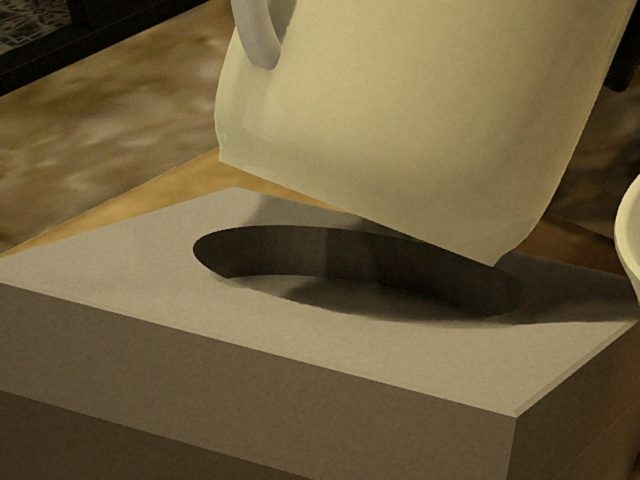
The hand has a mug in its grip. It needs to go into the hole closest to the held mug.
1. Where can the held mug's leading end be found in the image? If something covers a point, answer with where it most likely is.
(355, 213)
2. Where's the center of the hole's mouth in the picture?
(360, 269)
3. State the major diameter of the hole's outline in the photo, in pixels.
337 px
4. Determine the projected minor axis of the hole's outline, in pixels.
81 px
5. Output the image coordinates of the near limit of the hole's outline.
(354, 313)
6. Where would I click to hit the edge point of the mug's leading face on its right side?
(494, 267)
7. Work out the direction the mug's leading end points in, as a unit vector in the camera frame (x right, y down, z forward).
[-0.36, 0.93, 0.02]
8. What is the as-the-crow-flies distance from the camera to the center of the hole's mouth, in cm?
43.8 cm
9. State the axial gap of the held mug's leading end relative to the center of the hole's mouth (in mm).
14.5 mm
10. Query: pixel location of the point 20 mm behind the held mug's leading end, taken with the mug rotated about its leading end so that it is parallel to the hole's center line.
(368, 124)
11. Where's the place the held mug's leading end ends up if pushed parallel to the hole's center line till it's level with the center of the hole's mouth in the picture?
(346, 277)
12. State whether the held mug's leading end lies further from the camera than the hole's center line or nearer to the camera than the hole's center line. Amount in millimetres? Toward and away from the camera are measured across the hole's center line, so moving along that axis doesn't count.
Nearer, 9.6 mm
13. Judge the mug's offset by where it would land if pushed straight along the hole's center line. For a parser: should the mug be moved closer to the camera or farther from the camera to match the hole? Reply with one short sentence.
It should be moved farther from the camera.
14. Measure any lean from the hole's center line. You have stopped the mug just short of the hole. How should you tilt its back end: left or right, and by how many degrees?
Left, 12.9°
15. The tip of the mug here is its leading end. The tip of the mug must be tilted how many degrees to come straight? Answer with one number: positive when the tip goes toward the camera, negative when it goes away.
-12.1°
